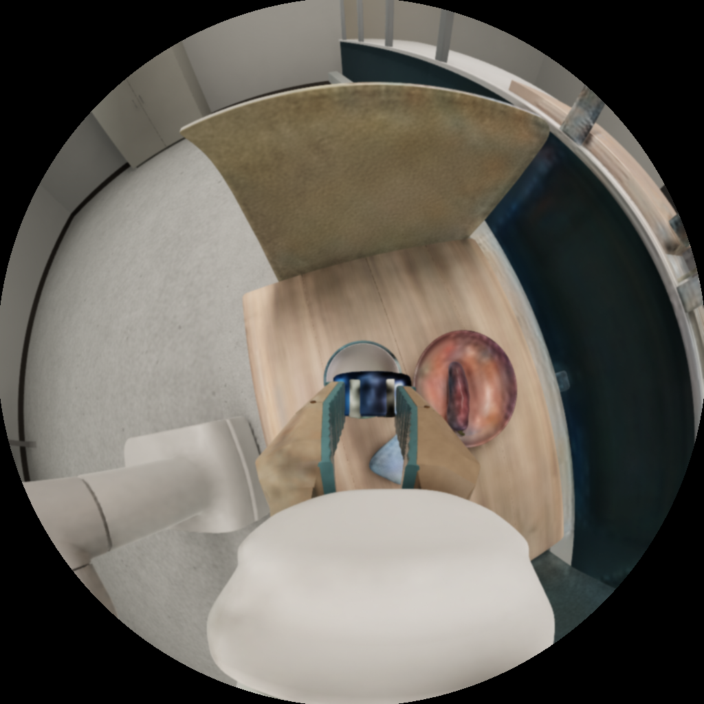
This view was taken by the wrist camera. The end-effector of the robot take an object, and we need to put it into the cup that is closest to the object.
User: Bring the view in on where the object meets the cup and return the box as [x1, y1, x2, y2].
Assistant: [290, 290, 510, 510]
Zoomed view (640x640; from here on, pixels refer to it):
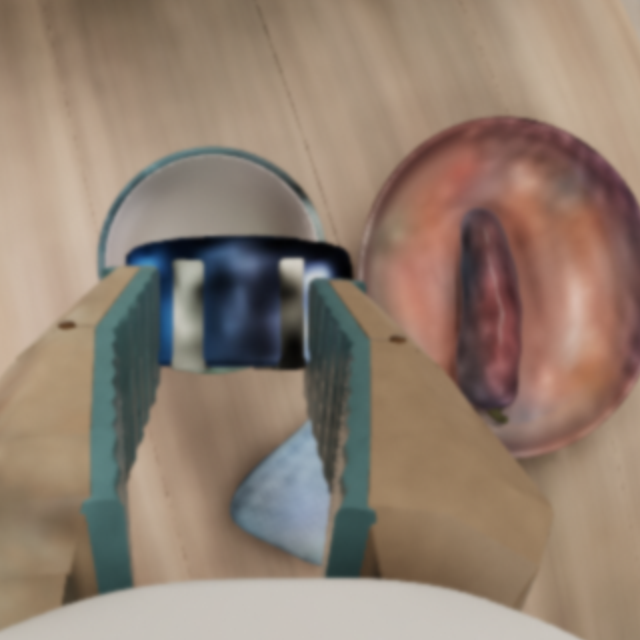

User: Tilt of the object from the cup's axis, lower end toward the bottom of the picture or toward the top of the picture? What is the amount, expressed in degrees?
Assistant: 1° down

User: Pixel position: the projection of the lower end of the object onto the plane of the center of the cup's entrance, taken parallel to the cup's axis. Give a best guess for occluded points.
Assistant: x=230, y=332

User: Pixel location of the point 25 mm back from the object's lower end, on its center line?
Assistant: x=231, y=328

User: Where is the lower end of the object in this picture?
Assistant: x=230, y=331

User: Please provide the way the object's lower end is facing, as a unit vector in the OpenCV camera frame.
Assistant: [0.06, 0.26, 0.96]

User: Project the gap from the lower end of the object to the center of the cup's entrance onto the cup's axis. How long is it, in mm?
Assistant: Hard to tell from nearly end-on: roughly 0 to 29 mm. A side view would help.

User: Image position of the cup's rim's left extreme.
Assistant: x=103, y=257

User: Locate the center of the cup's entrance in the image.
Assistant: x=212, y=257

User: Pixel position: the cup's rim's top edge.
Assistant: x=211, y=151

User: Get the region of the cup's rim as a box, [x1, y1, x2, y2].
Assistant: [103, 152, 319, 366]

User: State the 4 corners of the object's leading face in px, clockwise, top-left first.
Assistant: x=166, y=294, x=294, y=293, x=295, y=368, x=166, y=369

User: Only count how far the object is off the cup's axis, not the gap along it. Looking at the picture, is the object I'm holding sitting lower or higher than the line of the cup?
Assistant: lower

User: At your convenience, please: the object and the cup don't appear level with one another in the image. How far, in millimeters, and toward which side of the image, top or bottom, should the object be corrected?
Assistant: Toward the top, 34.0 mm
